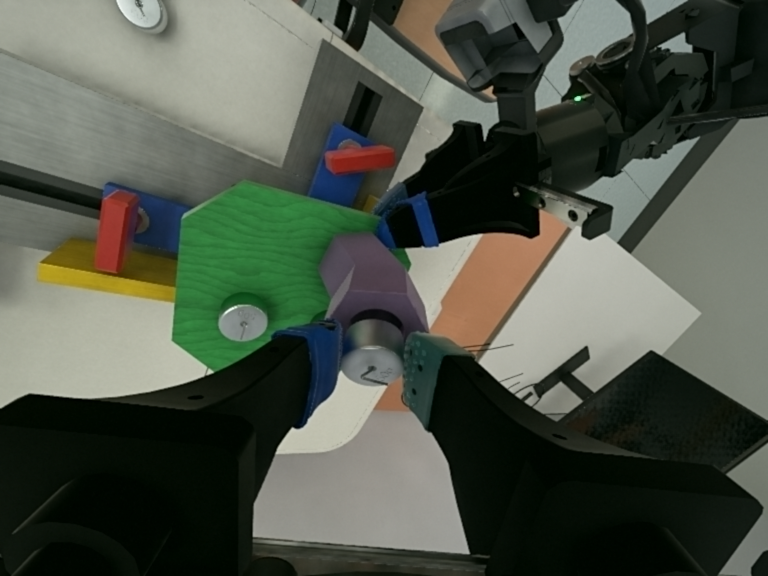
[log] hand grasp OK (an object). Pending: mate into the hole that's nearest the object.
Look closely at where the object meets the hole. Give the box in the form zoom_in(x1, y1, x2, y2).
zoom_in(330, 300, 440, 410)
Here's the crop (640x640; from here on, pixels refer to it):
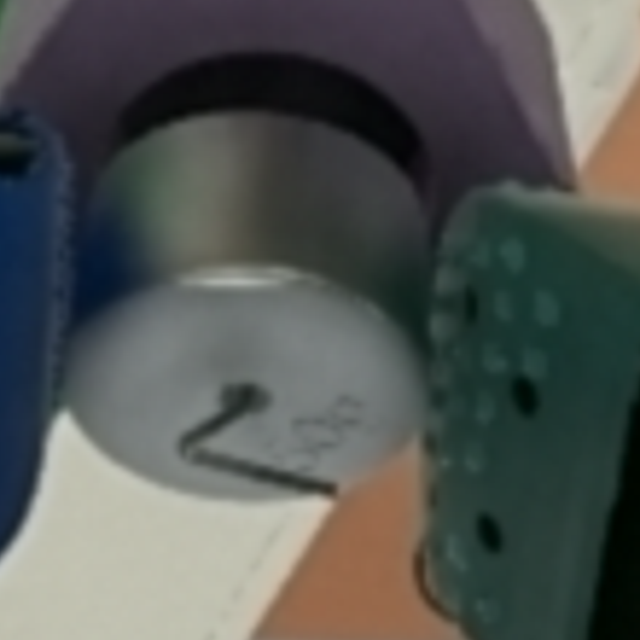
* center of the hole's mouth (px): (265, 194)
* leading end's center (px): (256, 229)
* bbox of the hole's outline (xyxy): [94, 50, 435, 326]
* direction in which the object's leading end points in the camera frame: [0.03, -0.62, 0.78]
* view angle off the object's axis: 48°
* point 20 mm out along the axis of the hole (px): (249, 383)
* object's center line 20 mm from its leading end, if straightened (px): (239, 431)

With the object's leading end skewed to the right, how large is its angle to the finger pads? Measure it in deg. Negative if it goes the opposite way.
0

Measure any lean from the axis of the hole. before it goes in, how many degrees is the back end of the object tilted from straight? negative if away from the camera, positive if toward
-10°
